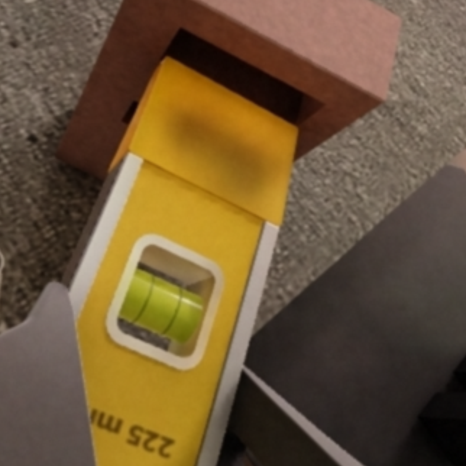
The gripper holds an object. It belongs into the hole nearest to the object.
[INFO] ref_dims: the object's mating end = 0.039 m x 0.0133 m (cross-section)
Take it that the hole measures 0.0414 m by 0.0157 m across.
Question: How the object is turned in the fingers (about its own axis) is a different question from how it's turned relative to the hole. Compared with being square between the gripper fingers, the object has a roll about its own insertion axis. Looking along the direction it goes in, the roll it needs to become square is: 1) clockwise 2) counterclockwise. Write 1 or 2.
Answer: 1
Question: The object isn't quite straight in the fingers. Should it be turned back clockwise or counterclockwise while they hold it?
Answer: It should be turned back clockwise, 2 degrees.
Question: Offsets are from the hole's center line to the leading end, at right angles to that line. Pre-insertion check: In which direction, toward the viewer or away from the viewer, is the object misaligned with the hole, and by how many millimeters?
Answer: Away from the viewer, 2.0 mm
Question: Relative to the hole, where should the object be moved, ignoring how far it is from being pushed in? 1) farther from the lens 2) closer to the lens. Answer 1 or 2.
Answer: 2
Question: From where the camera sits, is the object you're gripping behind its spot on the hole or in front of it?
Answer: Behind
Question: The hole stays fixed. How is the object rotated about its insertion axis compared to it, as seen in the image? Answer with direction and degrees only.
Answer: clockwise 2 degrees
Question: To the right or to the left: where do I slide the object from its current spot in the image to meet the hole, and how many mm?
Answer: To the right, 1.9 mm
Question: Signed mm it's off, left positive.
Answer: 1.9 mm
